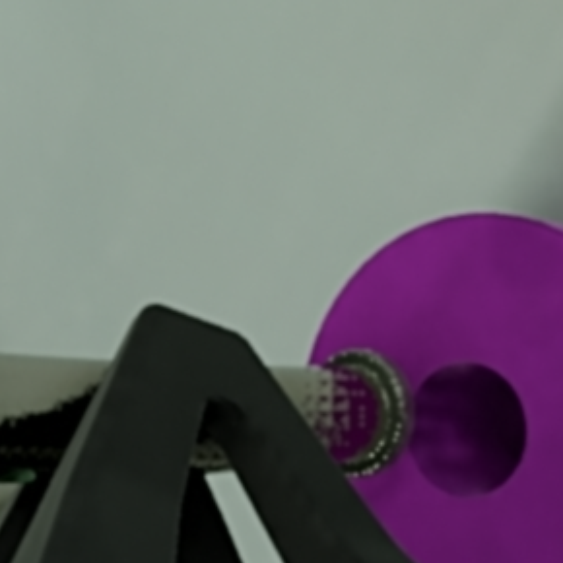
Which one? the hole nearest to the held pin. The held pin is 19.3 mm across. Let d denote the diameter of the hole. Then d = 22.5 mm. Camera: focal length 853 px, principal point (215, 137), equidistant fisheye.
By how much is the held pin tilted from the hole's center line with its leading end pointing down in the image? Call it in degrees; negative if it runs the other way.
3
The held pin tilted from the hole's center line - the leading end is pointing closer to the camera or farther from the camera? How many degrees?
closer, 3 degrees
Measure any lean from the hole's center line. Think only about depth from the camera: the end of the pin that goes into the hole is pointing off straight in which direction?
Toward the camera
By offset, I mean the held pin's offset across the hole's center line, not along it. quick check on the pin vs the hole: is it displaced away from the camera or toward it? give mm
away from the camera, 6.4 mm
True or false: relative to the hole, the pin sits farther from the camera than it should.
True
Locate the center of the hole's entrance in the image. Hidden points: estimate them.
(464, 430)
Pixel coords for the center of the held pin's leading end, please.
(365, 412)
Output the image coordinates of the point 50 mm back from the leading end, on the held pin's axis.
(76, 419)
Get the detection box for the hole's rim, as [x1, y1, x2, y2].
[406, 361, 526, 497]
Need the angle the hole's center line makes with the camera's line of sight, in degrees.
30 degrees
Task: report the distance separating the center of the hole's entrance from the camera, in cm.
14.2 cm
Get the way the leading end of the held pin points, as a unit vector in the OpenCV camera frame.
[0.76, 0.19, 0.62]
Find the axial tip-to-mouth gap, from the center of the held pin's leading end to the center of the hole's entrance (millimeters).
17.6 mm
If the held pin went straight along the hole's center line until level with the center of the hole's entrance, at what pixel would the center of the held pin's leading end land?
(426, 404)
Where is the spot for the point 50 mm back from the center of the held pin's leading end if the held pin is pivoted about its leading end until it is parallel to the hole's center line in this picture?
(91, 438)
